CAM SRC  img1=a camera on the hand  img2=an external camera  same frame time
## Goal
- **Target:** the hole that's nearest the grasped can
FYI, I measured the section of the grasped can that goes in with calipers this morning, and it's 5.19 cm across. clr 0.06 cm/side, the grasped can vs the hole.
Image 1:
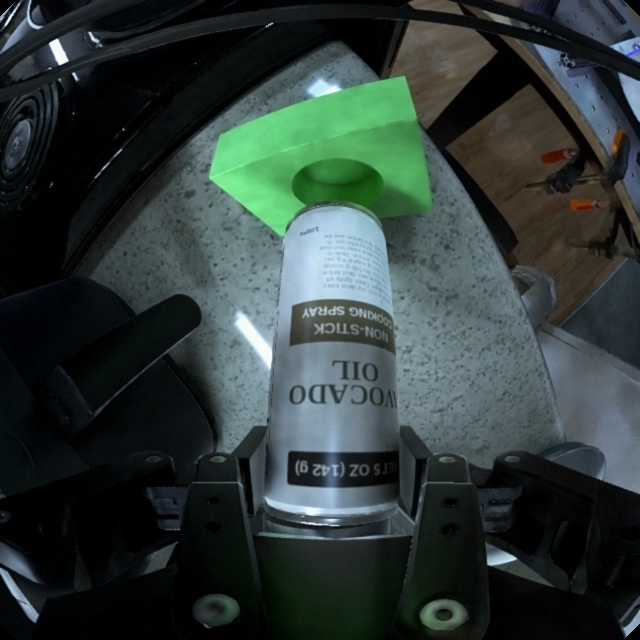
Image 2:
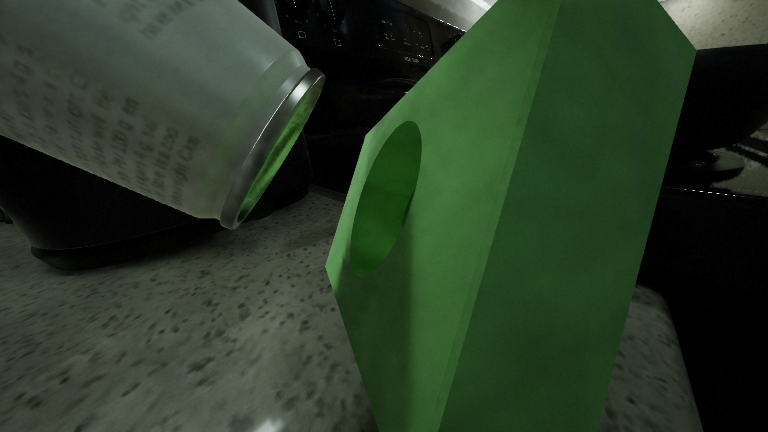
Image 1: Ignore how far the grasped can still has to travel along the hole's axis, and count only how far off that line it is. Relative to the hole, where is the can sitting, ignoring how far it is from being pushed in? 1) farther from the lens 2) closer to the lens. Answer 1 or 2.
2

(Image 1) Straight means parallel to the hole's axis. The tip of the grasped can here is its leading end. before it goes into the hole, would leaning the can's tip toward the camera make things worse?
no

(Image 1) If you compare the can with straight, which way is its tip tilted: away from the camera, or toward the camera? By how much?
Away from the camera, 13 degrees

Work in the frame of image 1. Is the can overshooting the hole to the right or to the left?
left
